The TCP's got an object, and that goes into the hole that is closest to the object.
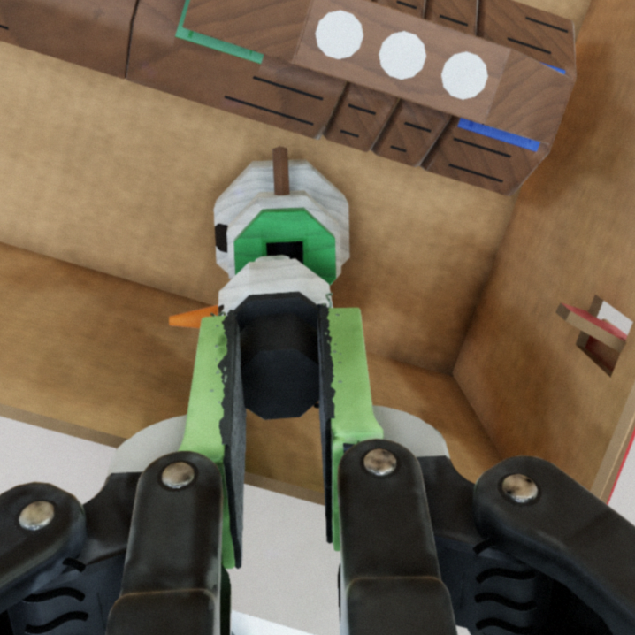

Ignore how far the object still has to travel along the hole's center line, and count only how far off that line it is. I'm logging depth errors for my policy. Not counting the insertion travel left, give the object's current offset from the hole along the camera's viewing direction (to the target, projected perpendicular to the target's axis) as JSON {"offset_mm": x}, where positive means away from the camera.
{"offset_mm": -0.7}
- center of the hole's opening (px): x=285, y=261
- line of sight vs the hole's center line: 15 degrees
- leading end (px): x=272, y=265
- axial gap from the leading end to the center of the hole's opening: 5.4 mm
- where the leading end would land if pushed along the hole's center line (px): x=272, y=259
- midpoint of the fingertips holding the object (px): x=278, y=355
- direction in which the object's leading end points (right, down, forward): [-0.07, -0.44, 0.90]
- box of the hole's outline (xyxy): [263, 239, 306, 282]
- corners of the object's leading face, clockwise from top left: x=258, y=254, x=286, y=252, x=287, y=275, x=259, y=277

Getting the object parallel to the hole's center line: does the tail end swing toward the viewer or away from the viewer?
toward

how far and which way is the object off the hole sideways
3.1 mm left
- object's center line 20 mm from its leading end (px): x=275, y=314
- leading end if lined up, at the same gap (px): x=286, y=267

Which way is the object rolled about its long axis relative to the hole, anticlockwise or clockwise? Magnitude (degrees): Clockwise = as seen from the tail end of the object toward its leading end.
1 degree anticlockwise
